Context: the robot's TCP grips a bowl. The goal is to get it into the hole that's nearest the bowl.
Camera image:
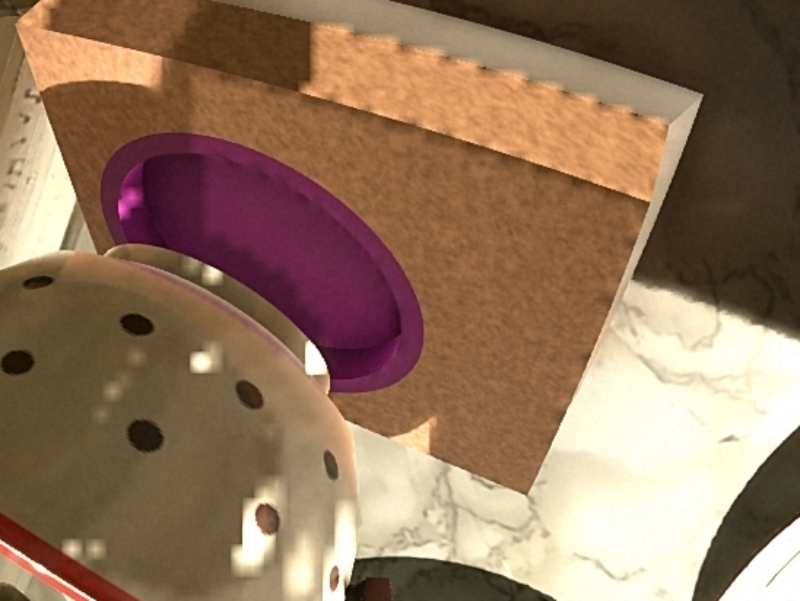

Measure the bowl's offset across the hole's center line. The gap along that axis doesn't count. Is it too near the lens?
Yes
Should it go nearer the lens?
No
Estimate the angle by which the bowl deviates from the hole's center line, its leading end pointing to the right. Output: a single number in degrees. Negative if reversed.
-2
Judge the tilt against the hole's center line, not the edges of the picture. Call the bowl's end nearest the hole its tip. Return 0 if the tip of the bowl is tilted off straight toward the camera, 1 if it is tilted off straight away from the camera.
0
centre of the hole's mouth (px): (252, 277)
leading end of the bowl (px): (212, 330)
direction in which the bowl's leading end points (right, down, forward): [0.50, -0.77, 0.39]
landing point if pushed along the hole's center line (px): (269, 245)
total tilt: 5 deg
